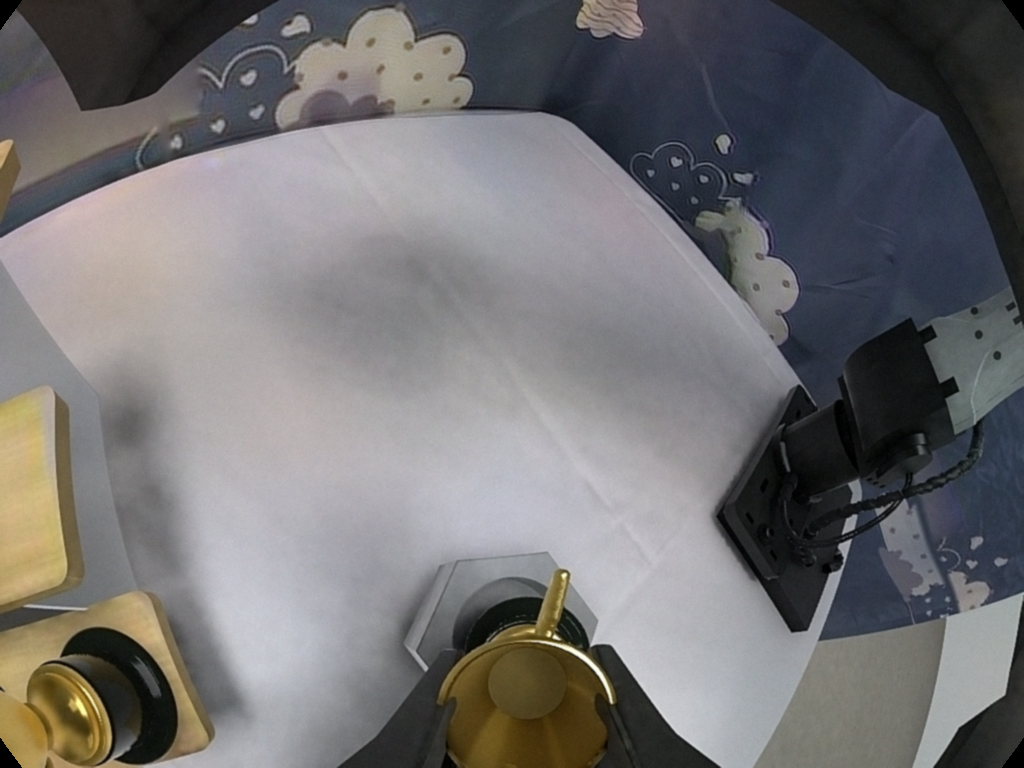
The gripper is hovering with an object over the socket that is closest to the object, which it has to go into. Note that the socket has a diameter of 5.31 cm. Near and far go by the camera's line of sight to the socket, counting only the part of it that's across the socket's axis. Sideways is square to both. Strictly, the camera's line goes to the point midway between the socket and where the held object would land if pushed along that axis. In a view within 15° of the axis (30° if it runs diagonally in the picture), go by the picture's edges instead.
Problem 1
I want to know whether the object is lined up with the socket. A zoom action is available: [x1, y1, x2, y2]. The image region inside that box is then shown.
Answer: [250, 178, 840, 768]
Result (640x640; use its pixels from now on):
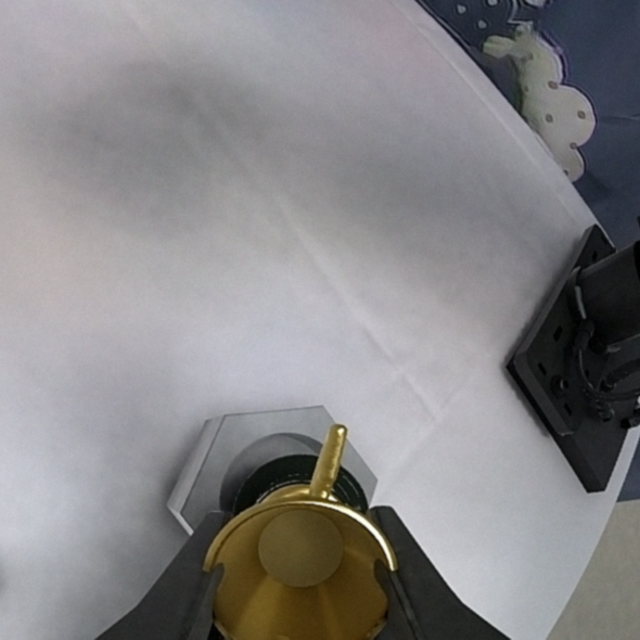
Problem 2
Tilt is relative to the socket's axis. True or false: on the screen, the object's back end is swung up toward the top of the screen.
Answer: False
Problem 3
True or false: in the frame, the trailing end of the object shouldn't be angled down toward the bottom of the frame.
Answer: True
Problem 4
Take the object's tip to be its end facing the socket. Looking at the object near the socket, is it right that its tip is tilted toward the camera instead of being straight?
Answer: No
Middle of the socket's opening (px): x=288, y=499
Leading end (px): x=301, y=518
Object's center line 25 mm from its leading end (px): x=301, y=527
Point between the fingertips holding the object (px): x=299, y=526
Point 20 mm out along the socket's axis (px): x=311, y=503
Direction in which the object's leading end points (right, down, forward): [0.04, 0.49, 0.87]
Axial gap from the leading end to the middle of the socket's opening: 11.5 mm
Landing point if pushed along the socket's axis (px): x=288, y=515
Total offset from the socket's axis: 6.2 mm
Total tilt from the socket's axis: 25 degrees
